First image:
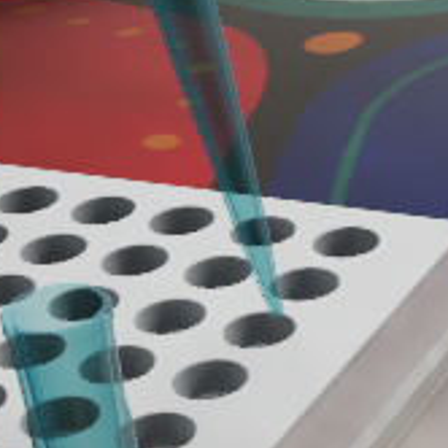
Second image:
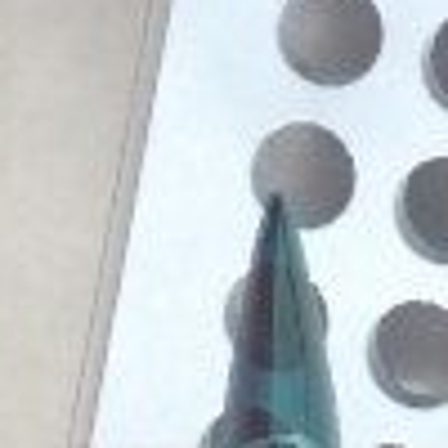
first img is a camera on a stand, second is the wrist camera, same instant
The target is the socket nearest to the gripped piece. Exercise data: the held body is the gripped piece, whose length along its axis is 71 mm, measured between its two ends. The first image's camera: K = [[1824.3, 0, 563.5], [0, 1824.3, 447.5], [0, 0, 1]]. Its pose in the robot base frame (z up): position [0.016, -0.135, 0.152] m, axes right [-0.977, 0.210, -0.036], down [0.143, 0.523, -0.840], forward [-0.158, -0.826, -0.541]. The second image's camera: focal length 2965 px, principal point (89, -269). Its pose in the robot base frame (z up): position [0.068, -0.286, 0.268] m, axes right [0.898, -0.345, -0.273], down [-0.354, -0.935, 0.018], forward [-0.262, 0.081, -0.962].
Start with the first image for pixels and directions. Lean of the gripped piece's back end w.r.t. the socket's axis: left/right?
Left
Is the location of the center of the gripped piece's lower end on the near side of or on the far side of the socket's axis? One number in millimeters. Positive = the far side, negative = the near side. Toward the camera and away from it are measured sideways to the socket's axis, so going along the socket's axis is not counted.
1.0
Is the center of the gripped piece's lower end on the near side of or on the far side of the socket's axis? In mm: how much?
1.0 mm to the far side
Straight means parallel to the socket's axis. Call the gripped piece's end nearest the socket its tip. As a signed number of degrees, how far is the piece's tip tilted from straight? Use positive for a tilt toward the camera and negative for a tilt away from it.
+12°
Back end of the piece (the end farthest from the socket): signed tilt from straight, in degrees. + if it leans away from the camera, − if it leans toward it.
12°
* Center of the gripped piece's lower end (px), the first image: (277, 313)
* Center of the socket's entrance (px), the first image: (258, 329)
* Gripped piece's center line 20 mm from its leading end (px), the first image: (221, 128)
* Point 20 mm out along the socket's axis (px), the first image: (232, 150)
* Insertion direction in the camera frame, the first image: [0.04, 0.84, 0.54]
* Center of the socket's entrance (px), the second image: (303, 175)
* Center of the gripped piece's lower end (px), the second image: (277, 200)
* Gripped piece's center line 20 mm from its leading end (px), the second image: (279, 299)
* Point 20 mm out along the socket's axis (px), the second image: (240, 225)
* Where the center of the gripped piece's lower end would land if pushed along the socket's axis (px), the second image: (280, 198)
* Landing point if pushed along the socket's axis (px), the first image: (278, 321)
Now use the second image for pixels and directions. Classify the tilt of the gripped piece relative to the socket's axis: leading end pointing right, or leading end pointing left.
Left
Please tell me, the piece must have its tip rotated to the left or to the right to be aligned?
To the right.
